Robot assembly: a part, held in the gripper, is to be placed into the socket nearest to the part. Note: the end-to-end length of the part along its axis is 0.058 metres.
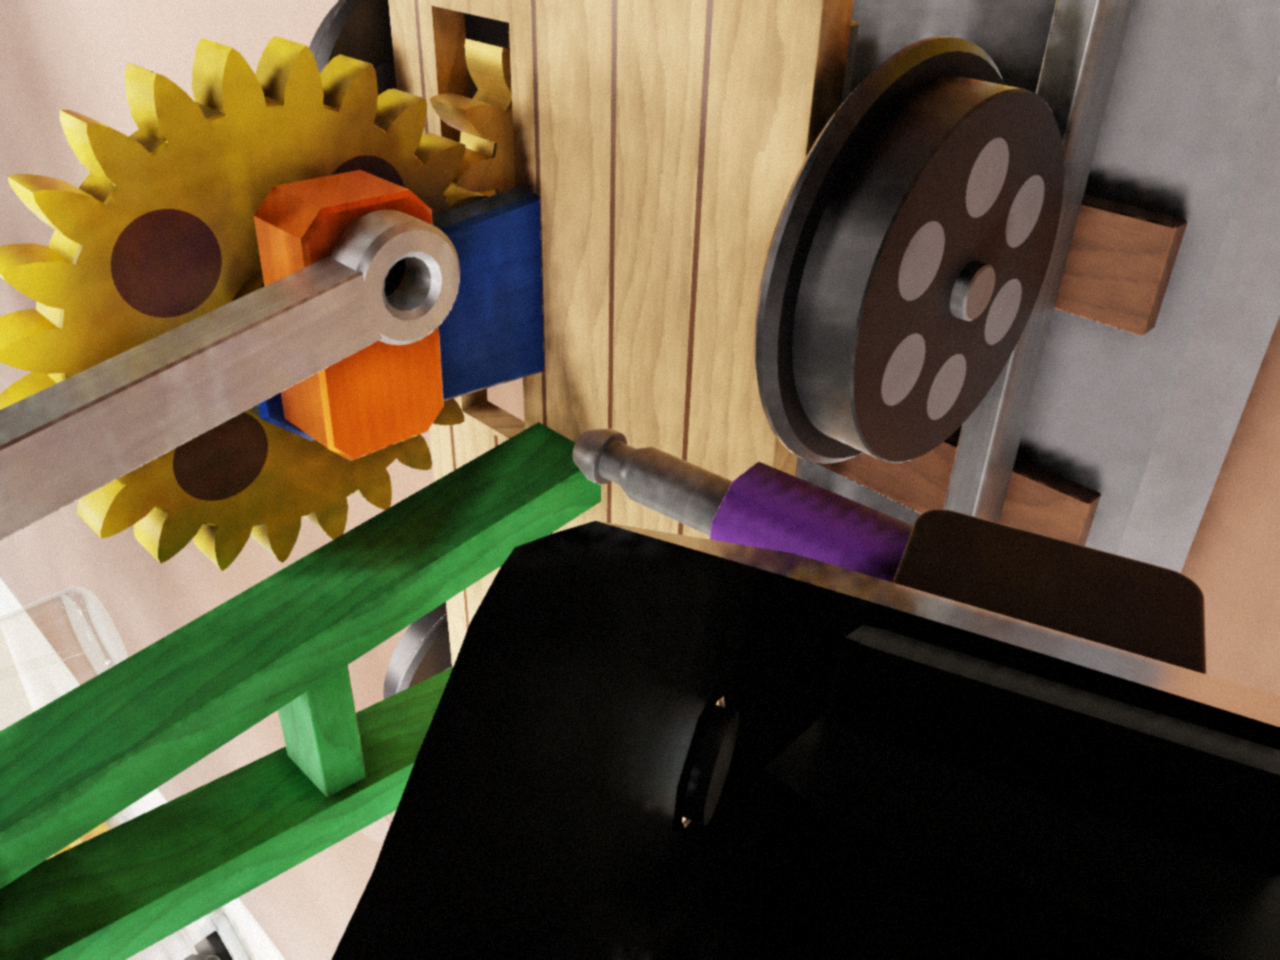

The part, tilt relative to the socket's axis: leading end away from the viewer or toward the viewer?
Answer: Toward

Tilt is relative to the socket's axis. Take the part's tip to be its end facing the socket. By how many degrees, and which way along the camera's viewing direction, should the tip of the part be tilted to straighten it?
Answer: 7° away from the camera

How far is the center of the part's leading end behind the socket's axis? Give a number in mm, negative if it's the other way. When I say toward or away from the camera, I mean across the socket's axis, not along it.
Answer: 7.3

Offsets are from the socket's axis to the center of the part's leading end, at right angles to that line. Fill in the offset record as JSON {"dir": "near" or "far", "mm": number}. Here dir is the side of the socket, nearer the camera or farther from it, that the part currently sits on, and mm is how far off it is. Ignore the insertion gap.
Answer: {"dir": "far", "mm": 7.3}

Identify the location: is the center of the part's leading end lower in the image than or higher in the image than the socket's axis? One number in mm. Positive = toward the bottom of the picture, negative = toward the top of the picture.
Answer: 7.3

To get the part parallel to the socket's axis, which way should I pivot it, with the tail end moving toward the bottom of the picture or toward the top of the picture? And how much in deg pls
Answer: Down, 3°

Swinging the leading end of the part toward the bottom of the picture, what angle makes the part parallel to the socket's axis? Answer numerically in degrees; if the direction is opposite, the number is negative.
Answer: -3
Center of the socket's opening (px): (412, 286)
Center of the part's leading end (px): (583, 447)
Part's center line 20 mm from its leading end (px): (740, 517)
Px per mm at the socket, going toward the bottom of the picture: 8.5
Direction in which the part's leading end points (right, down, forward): [-0.80, -0.36, 0.47]
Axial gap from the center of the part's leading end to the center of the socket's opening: 28.2 mm
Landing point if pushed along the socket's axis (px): (427, 362)
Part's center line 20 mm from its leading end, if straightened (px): (725, 523)
